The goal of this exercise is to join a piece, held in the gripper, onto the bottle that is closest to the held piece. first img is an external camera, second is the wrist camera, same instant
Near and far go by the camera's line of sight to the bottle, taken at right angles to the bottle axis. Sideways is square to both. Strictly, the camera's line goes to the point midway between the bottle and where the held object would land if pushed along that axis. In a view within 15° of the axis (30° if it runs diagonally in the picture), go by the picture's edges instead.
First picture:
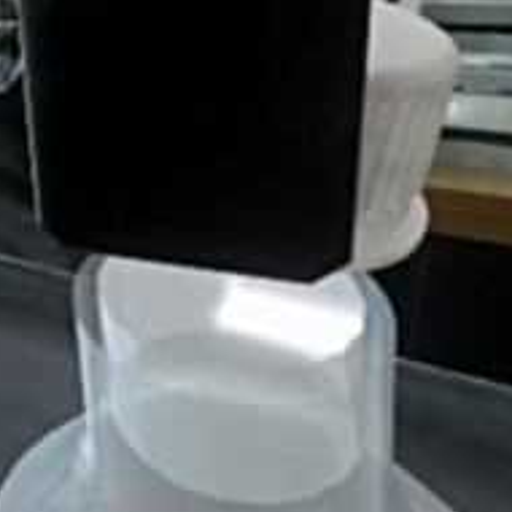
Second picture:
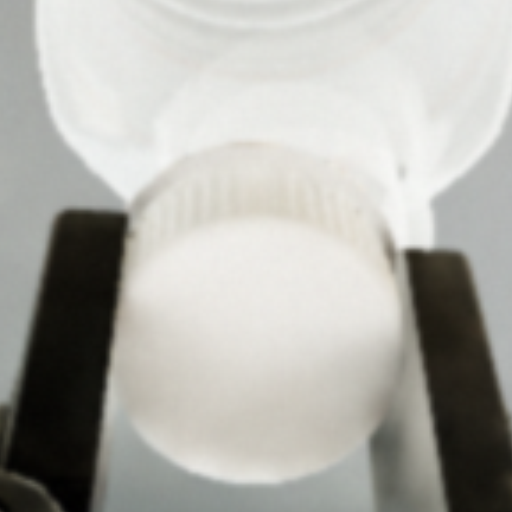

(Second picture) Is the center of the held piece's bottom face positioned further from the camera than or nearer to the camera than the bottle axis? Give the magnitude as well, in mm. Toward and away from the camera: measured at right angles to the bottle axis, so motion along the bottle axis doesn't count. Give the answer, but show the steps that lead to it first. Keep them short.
The second picture: leading end at [251, 277], bottle at [294, 246]
The first picture: leading end at [244, 181], bottle at [222, 285]
Let g be the gap along the axis, d the offset away from the second picture's camera, and s the offset to the right in the second picture
s ≈ -4.3 mm
In the second picture it looks 2.6 mm out along the axis: 0.57 g + 0.82 d + 0.02 s = 2.6
In the first picture it looks 9.4 mm out along the axis: 0.81 g - 0.02 d - 0.58 s = 9.4
Solving: g = 8.5 mm, d = -2.6 mm
Final answer: nearer, 2.6 mm

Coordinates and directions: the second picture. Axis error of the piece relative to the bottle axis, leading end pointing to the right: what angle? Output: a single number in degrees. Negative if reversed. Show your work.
Leading end at [251, 277]
10 mm back along its center line: [254, 325]
If it were straight, that would be at [252, 344]
The difference has a component of 2.6 px to the right
At about 11.45 px/mm, that's 2.6 / 11.45 = 0.2 mm
Its rear end leans asin(0.2 / 10) = 1° that way, so its leading end points to the left
Final answer: -1

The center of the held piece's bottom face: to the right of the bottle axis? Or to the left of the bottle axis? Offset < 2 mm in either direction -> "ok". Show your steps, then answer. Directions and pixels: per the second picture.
Leading end at [251, 277], bottle at [294, 246]
Gap along the axis ≈ 8.4 mm
Pushed straight on, it lands at [249, 226]
Its miss has a component of 44.1 px to the left
Scale that way ≈ 10.24 px/mm
Offset = 44.1 / 10.24 = 4.3 mm
Final answer: left

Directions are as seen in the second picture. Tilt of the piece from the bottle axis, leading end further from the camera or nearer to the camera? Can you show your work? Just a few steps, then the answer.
If it were straight, the piece would be seen about 36° from end-on
It's seen about 25° from end-on
Its rear end leans 36 - 25 = 11° nearer to the camera, so its leading end points further from the camera
Final answer: further
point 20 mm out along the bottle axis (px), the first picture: [211, 84]
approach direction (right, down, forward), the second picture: [0.03, -0.55, 0.83]
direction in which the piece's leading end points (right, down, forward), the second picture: [0.02, -0.38, 0.93]
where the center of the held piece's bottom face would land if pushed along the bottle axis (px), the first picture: [247, 259]

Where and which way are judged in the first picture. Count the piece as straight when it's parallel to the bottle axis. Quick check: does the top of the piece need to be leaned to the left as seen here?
Yes.

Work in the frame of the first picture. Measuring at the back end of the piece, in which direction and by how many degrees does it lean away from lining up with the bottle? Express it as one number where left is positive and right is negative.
-11°
